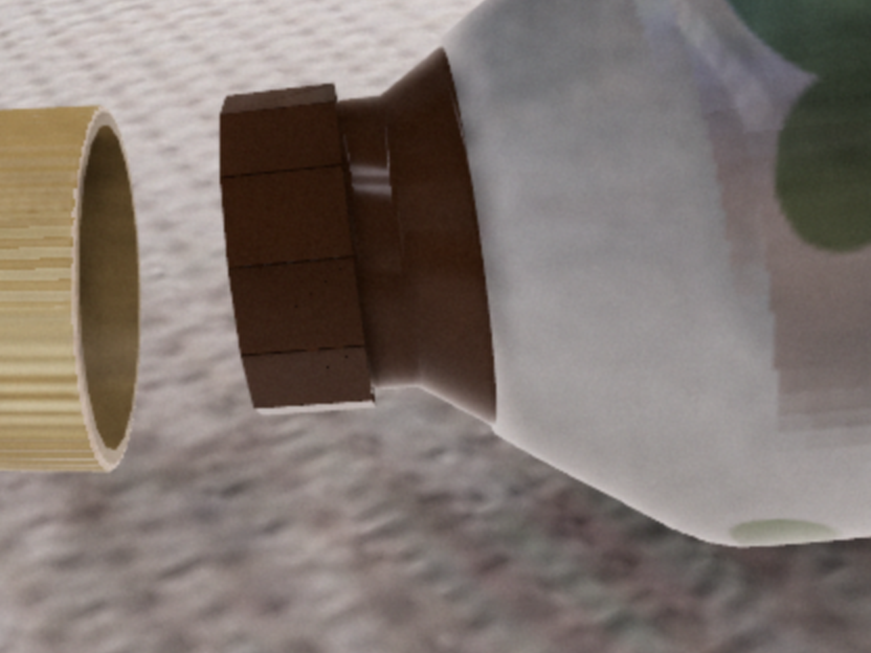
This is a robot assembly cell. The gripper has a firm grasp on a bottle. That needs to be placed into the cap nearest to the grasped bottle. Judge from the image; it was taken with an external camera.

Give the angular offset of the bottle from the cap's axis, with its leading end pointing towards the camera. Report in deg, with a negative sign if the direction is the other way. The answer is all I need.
-1
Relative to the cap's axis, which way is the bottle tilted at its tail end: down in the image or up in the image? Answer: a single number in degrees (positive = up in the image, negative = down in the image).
4
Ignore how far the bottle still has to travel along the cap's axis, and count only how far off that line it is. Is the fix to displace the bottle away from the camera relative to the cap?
Yes
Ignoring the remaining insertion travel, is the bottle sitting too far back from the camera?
No.
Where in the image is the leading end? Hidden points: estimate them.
(243, 253)
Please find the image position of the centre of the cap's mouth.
(112, 284)
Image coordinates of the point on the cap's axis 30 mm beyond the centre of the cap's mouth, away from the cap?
(401, 278)
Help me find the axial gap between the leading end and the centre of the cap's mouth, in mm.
14.3
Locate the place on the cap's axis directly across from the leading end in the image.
(247, 281)
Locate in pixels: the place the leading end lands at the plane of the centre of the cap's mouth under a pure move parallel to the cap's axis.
(107, 257)
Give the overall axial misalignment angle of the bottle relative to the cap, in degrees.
4
